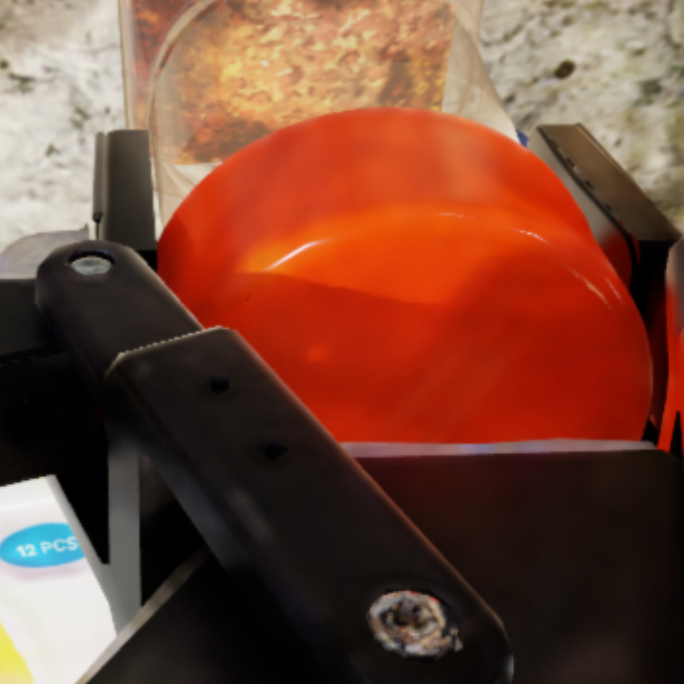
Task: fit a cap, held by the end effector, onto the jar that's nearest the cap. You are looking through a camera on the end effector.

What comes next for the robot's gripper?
Swing the cap's tail end 14.1 degrees farther from the camera, pivoting on its leading end. Move the cap 0.7 mm right. Then slide it straight on.
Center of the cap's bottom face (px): (366, 305)
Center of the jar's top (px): (343, 205)
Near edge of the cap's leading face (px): (310, 115)
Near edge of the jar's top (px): (304, 70)
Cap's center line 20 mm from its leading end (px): (400, 413)
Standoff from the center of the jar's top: 17.6 mm
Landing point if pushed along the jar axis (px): (338, 205)
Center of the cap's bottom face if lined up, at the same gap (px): (371, 304)
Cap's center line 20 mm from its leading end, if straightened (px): (405, 442)
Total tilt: 14.2 degrees
